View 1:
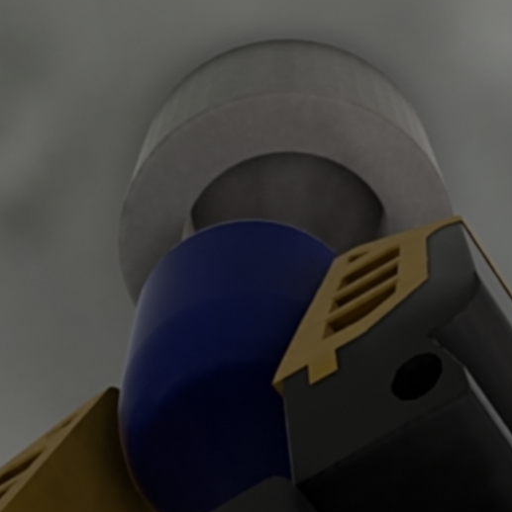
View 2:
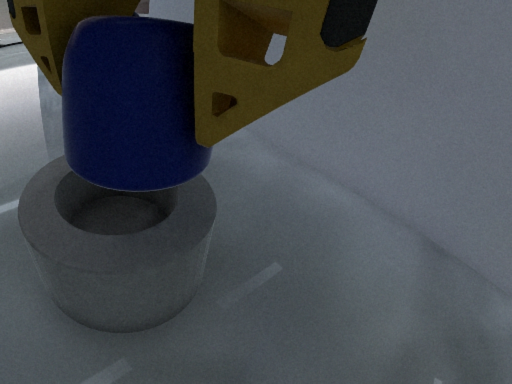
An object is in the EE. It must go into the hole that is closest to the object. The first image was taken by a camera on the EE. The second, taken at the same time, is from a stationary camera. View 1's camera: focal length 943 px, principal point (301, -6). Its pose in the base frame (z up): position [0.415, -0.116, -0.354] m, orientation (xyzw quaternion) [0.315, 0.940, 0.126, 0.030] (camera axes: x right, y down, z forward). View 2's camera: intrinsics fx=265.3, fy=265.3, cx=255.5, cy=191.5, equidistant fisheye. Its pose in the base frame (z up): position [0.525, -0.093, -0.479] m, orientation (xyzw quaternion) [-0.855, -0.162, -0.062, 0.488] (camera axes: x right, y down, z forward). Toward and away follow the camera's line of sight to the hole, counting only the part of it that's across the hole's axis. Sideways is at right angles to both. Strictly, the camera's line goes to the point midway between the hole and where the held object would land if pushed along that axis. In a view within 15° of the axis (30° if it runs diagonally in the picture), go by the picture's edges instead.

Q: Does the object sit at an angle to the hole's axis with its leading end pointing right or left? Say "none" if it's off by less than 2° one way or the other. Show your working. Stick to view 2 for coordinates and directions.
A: Leading end at (137, 153)
30 mm back along its center line: (148, 50)
If it were straight, that would be at (149, 50)
The difference has a component of 1.3 px left
At about 3.79 px/mm, that's 1.3 / 3.79 = 0.3 mm
Its tail end leans asin(0.3 / 30) = 1° that way, so its leading end points right
Answer: none
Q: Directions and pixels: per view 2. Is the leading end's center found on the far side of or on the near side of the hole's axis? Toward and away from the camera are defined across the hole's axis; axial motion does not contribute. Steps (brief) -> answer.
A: View 2: leading end at (137, 153), hole at (116, 189)
View 1: leading end at (250, 316), hole at (287, 248)
Let g be the gap along the axis, d the offset away from view 2's camera, and s the offset to the right in view 2
s ≈ 6.9 mm
In view 2 it looks 10.3 mm out along the axis: 0.82 g + 0.57 d - 0.03 s = 10.3
In view 1 it looks -7.5 mm across the axis (right is positive): 0.96 d - 0.29 s = -7.5
Solving: g = 16.8 mm, d = -5.7 mm
Answer: near side
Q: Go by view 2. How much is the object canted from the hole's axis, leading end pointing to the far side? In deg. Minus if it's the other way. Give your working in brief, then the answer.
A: If it were straight, the object would be seen about 63° from end-on
It's seen about 64° from end-on
Its tail end leans 64 - 63 = 1° to the far side, so its leading end points to the near side
Answer: -1
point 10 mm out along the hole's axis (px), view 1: (288, 274)
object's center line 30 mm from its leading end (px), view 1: (250, 422)
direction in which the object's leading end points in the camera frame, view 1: [-0.05, -0.25, 0.97]
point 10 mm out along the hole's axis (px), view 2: (115, 163)
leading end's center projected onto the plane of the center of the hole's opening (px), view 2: (136, 199)
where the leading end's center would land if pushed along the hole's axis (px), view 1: (252, 270)
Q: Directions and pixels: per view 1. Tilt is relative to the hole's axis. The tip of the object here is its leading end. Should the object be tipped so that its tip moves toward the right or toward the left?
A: Its tip should move toward the right.
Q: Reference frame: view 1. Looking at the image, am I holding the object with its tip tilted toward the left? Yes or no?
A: Yes
